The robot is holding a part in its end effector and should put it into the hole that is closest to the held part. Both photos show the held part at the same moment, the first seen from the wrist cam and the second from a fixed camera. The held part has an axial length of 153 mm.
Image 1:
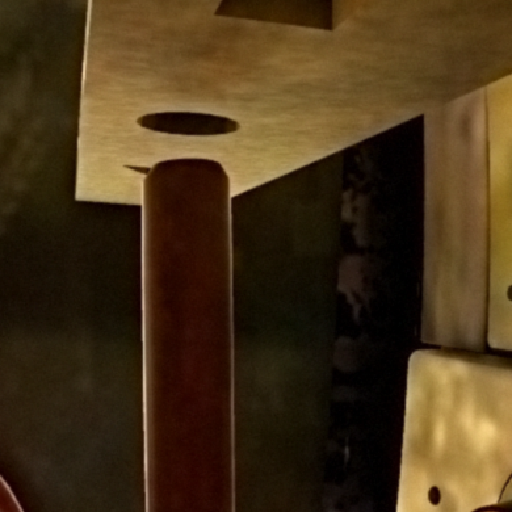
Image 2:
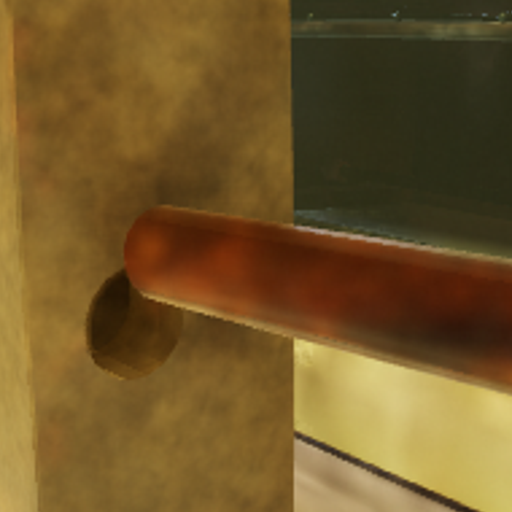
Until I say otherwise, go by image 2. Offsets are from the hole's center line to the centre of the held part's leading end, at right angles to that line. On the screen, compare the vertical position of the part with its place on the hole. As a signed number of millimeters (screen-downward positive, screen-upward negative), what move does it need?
+7.6 mm
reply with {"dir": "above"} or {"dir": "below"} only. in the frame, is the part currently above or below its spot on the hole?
{"dir": "above"}
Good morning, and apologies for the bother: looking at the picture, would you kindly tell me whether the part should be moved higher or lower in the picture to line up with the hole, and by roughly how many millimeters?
Lower, by 7.6 mm
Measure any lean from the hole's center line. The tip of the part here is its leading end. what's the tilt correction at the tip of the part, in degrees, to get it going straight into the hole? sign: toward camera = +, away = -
-2.3°
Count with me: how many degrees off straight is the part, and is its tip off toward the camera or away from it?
2.3 degrees, toward the camera.
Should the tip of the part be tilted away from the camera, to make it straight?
Yes
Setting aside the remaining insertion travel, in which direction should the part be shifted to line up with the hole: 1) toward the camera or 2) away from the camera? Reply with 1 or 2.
2
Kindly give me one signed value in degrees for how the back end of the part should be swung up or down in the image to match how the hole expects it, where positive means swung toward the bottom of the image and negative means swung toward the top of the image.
+3.3°
